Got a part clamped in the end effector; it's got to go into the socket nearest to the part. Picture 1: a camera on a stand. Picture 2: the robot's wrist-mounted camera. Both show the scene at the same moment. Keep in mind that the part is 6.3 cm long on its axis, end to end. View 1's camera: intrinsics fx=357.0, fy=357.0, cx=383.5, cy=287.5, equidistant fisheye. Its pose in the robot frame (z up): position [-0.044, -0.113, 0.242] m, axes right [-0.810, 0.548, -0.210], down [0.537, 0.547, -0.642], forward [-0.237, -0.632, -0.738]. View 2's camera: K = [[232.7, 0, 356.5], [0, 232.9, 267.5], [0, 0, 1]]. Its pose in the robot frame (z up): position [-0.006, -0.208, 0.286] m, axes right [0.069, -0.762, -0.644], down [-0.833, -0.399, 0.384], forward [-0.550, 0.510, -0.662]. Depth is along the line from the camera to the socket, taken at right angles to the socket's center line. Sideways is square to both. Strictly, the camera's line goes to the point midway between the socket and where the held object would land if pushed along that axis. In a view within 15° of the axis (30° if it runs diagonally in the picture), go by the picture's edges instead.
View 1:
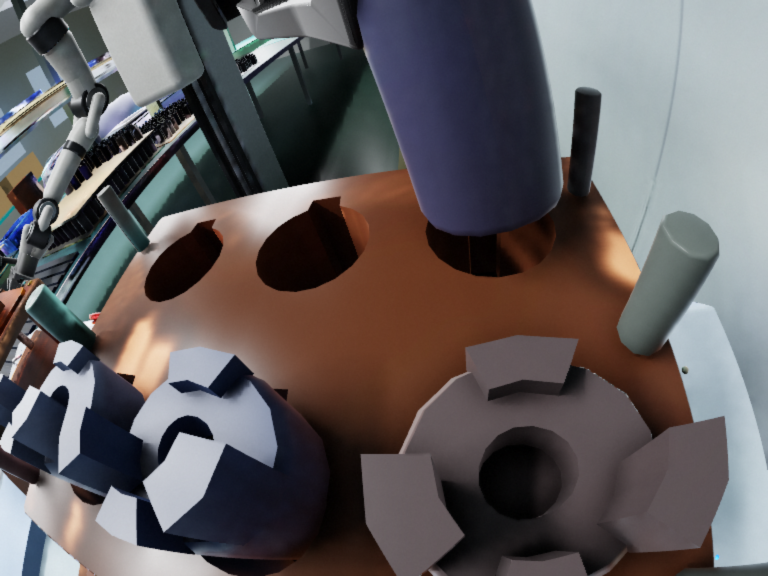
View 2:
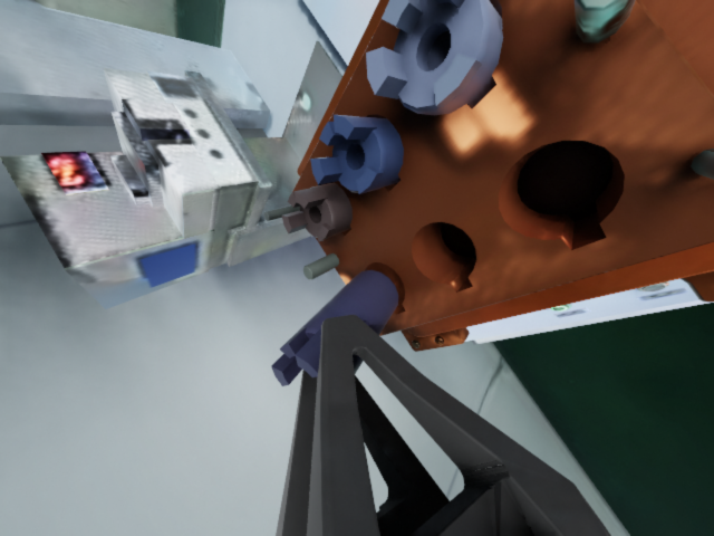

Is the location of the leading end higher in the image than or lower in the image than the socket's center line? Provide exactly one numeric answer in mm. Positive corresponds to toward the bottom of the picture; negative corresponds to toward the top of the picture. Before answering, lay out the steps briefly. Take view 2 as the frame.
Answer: Leading end at (374, 291), socket at (385, 288)
Gap along the axis ≈ 7.6 mm
Pushed straight in, it lands at (382, 285)
Its miss has a component of 3.7 px toward the top of the picture
Scale that way ≈ 1.74 px/mm
Offset = 3.7 / 1.74 = 2.1 mm
Answer: -2.1

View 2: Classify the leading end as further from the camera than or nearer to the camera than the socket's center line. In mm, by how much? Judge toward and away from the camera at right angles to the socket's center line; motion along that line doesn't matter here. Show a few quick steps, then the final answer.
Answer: View 2: leading end at (374, 291), socket at (385, 288)
View 1: leading end at (492, 198), socket at (489, 220)
Let g be the gap along the axis, d the offset away from view 2's camera, and s the offset downward in view 2
s ≈ -2.1 mm
In view 2 it looks 5.6 mm out along the axis: 0.72 g + 0.7 d + 0.01 s = 5.6
In view 1 it looks 0.7 mm across the axis (right is positive): 0.97 d - 0.23 s = 0.7
Solving: g = 7.6 mm, d = 0.2 mm
Answer: further, 0.2 mm

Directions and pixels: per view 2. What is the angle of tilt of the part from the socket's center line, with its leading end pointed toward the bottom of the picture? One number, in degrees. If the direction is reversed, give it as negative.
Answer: -9

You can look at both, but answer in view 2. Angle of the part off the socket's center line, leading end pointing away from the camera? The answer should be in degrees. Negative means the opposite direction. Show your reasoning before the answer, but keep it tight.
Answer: If it were straight, the part would be seen about 48° from end-on
It's seen about 42° from end-on
Its tail end leans 48 - 42 = 6° nearer to the camera, so its leading end points further from the camera
Answer: 6

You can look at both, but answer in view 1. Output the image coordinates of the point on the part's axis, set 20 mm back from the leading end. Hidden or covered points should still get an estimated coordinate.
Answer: (470, 104)

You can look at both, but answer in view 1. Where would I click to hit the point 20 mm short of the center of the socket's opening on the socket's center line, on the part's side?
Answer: (486, 139)

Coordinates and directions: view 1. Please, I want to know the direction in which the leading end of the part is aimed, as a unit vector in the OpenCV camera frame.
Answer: [0.33, 0.73, 0.60]

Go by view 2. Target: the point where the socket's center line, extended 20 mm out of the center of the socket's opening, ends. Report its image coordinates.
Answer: (363, 305)

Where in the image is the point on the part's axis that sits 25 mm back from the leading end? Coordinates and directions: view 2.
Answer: (352, 318)

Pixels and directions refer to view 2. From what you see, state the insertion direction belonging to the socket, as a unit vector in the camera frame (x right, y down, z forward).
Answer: [0.64, -0.38, 0.66]

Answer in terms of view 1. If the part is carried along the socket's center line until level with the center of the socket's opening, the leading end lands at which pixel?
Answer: (492, 226)

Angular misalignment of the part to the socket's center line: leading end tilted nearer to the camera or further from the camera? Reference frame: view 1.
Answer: nearer

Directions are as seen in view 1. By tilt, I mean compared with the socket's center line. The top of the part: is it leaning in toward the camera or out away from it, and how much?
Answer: Out away from the camera, 7 degrees
